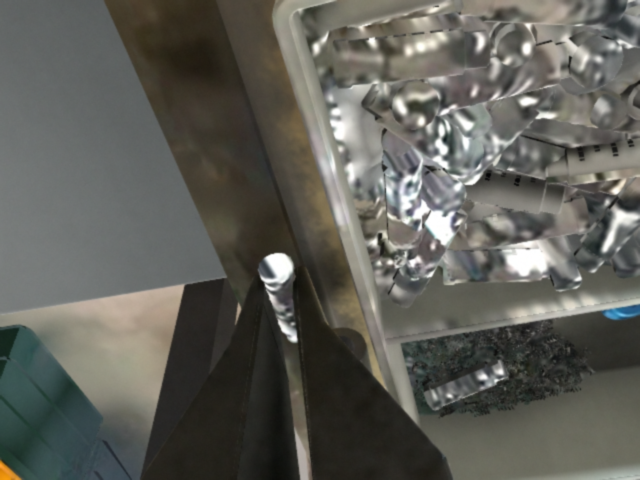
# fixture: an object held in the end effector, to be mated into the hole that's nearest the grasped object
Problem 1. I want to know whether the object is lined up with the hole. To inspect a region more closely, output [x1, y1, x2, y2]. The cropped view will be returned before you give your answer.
[250, 230, 400, 380]
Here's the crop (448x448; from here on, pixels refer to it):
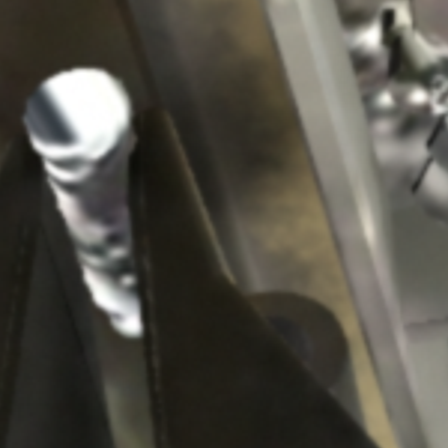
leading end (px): (144, 312)
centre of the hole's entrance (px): (265, 354)
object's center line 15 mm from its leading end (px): (107, 202)
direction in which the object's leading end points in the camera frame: [0.19, 0.74, 0.65]
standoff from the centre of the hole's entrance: 4.6 mm
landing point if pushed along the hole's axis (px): (154, 344)

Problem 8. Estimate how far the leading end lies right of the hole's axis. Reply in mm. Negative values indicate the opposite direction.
-9.6

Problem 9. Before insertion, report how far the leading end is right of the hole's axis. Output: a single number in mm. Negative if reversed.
-9.6

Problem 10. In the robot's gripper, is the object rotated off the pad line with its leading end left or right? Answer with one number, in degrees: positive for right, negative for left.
-1

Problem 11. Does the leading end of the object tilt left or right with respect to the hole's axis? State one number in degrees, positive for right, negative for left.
1

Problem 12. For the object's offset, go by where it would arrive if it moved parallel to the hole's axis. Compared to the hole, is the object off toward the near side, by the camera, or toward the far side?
Toward the far side, 4.8 mm.

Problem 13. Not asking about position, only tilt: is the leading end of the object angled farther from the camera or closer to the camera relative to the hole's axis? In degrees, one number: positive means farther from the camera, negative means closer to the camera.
0
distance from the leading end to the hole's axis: 10.8 mm
